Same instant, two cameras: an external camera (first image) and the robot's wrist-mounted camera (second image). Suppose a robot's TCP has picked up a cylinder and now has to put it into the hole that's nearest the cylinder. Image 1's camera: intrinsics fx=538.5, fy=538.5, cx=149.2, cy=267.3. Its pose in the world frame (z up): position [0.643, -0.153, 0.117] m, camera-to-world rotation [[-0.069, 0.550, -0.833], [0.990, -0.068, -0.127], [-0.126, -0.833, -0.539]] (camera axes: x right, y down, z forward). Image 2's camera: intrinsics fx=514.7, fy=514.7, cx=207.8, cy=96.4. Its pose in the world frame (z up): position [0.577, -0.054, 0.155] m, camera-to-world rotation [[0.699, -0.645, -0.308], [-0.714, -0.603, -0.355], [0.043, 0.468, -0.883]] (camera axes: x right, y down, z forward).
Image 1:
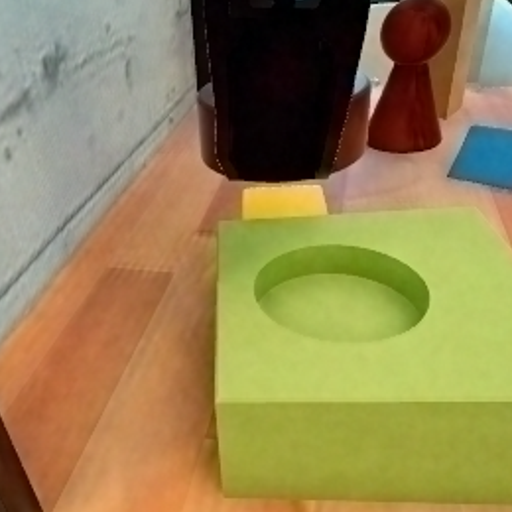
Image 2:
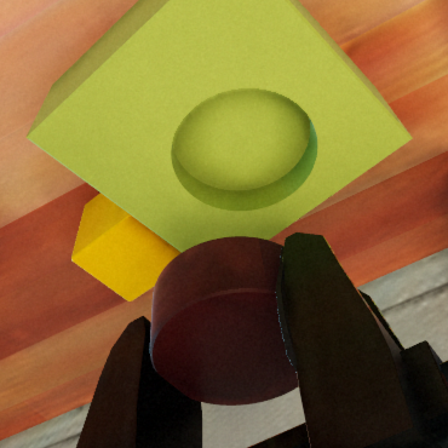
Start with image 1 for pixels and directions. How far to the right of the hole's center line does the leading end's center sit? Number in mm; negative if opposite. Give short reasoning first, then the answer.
Leading end at [280, 150], hole at [337, 287]
Gap along the axis ≈ 30.2 mm
Pushed straight in, it lands at [280, 250]
Its miss has a component of 58.7 px to the left
Scale that way ≈ 3.86 px/mm
Offset = 58.7 / 3.86 = 15.2 mm
Answer: -15.2
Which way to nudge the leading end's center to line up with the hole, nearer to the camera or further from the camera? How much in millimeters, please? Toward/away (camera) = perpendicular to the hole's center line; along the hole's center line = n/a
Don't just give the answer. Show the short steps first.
Image 1: leading end at [280, 150], hole at [337, 287]
Image 2: leading end at [233, 294], hole at [244, 153]
Let g be the gap along the axis, d the offset away from image 1's camera, and s the offset to the right in image 1
s ≈ -15.2 mm
In image 1 it looks 33.9 mm out along the axis: 0.82 g + 0.58 d + 0.04 s = 33.9
In image 2 it looks -9.3 mm across the axis (right is positive): -0.91 d - 0.41 s = -9.3
Solving: g = 30.0 mm, d = 17.1 mm
Answer: 17.1 mm nearer
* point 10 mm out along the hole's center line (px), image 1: [340, 254]
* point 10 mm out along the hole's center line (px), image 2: [248, 174]
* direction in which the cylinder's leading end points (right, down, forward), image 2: [-0.05, -0.47, 0.88]
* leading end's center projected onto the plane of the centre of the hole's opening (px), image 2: [224, 214]
